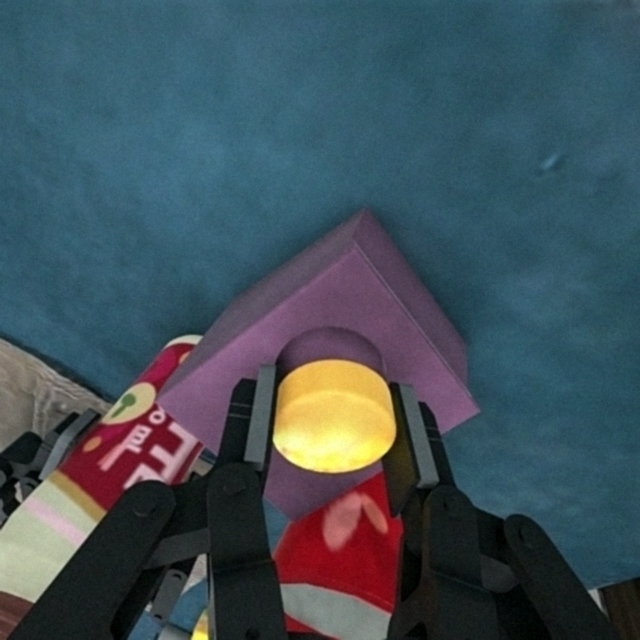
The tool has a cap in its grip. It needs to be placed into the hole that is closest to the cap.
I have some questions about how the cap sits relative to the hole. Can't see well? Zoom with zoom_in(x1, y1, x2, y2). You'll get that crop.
zoom_in(250, 280, 500, 530)
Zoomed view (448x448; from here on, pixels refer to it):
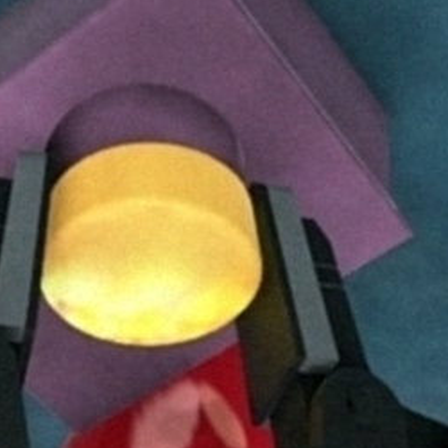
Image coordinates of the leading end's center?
(149, 211)
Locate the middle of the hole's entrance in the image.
(143, 175)
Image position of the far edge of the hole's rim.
(150, 259)
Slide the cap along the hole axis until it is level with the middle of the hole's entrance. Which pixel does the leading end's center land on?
(145, 159)
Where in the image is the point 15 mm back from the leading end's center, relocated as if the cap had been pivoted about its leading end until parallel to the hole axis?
(154, 261)
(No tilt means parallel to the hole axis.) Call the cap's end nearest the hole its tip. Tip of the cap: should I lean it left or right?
Left.
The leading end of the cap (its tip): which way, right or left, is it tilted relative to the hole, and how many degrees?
Right, 2°
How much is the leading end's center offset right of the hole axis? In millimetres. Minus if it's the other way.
+1
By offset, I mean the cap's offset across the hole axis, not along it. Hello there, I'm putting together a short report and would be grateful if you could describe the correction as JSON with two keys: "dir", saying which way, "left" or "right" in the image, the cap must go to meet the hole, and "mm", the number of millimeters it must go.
{"dir": "left", "mm": 1}
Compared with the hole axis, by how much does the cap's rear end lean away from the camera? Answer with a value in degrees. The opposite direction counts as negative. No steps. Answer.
+14
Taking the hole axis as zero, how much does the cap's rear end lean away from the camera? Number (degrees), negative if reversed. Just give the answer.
+14
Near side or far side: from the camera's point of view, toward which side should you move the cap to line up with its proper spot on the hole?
Far side
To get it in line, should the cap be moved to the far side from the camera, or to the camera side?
To the far side from the camera, 4 mm.
